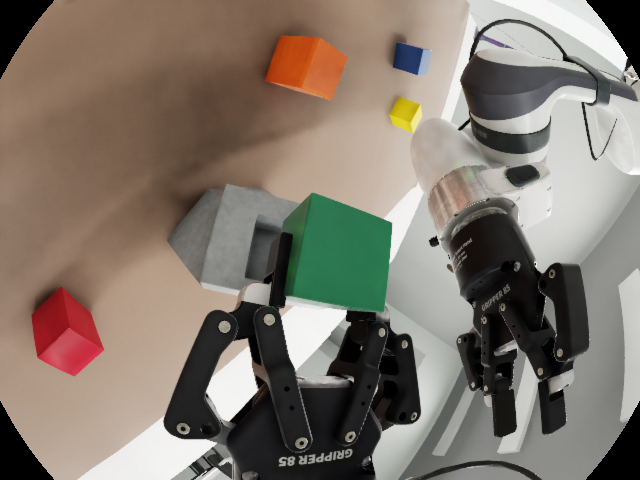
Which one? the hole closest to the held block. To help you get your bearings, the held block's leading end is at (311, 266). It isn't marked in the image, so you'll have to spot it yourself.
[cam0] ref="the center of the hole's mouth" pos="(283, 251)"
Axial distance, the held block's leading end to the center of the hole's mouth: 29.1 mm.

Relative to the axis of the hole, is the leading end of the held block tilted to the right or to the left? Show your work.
Leading end at (311, 266)
30 mm back along its center line: (332, 259)
If it were straight, that would be at (331, 253)
The difference has a component of 1.6 px to the right
At about 1.73 px/mm, that's 1.6 / 1.73 = 0.9 mm
Its tail end leans asin(0.9 / 30) = 2° that way, so its leading end points to the left
Answer: left

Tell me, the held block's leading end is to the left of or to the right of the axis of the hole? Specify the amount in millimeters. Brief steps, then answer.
Leading end at (311, 266), hole at (283, 251)
Gap along the axis ≈ 29.1 mm
Pushed straight in, it lands at (297, 274)
Its miss has a component of 14.7 px to the right
Scale that way ≈ 1.3 px/mm
Offset = 14.7 / 1.3 = 11.3 mm
Answer: right, 11.3 mm

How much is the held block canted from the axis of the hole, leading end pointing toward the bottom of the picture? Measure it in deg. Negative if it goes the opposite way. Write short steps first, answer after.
Leading end at (311, 266)
30 mm back along its center line: (332, 259)
If it were straight, that would be at (331, 253)
The difference has a component of 5.7 px toward the bottom of the picture
At about 1.82 px/mm, that's 5.7 / 1.82 = 3.1 mm
Its tail end leans asin(3.1 / 30) = 6° that way, so its leading end points toward the top of the picture
Answer: -6

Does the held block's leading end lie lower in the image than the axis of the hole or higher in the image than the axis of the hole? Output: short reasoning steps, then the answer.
Leading end at (311, 266), hole at (283, 251)
Gap along the axis ≈ 29.1 mm
Pushed straight in, it lands at (297, 274)
Its miss has a component of 21.4 px toward the bottom of the picture
Scale that way ≈ 1.3 px/mm
Offset = 21.4 / 1.3 = 16.5 mm
Answer: lower

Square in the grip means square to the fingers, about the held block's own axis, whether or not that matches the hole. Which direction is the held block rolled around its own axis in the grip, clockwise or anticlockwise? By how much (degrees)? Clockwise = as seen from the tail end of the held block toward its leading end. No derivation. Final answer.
clockwise, 1 degree

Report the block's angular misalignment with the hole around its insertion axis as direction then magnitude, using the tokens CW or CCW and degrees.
CW 2

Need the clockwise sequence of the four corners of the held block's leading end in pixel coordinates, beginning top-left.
(283, 220), (348, 240), (338, 309), (266, 296)

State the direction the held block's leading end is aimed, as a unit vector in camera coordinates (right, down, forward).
[-0.41, 0.21, 0.89]

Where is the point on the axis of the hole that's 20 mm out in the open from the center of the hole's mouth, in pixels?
(290, 243)
